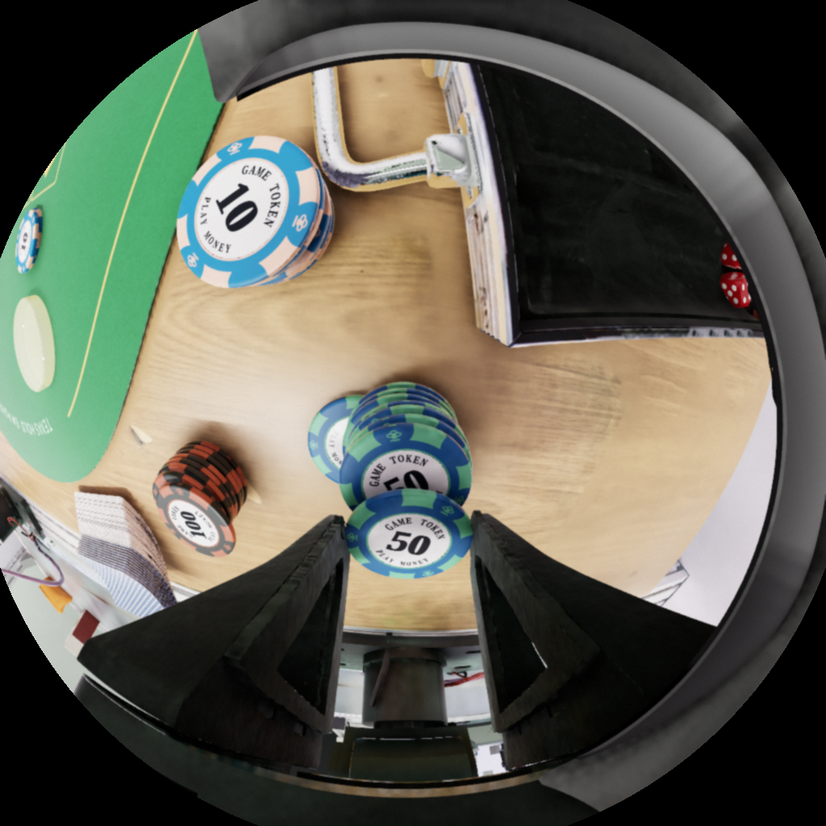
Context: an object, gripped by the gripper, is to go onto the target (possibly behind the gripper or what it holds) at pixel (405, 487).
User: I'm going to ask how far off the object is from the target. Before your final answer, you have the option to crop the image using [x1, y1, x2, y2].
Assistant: [270, 410, 550, 690]
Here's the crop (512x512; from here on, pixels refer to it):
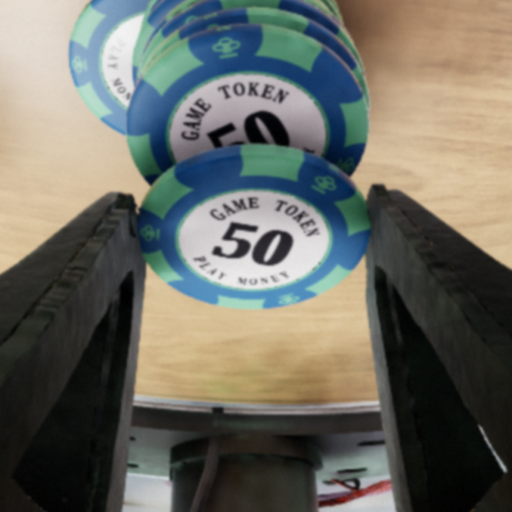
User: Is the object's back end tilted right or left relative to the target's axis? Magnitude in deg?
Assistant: 1° left
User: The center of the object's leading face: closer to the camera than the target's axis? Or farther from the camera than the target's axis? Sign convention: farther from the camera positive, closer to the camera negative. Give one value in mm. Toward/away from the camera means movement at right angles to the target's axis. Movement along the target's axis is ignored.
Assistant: 17
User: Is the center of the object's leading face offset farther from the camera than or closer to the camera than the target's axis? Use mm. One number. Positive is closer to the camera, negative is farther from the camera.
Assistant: -17
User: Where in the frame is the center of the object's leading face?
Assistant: (253, 231)
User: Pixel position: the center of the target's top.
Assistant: (247, 142)
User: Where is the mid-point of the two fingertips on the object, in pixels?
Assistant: (254, 222)
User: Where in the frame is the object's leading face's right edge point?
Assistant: (367, 225)
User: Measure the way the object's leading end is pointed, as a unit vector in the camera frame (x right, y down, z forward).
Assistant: [-0.03, -0.40, 0.92]
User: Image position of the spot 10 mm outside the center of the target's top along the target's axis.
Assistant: (248, 184)
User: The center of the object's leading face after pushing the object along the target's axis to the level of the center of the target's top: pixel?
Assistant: (253, 213)
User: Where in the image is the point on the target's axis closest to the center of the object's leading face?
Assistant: (248, 159)
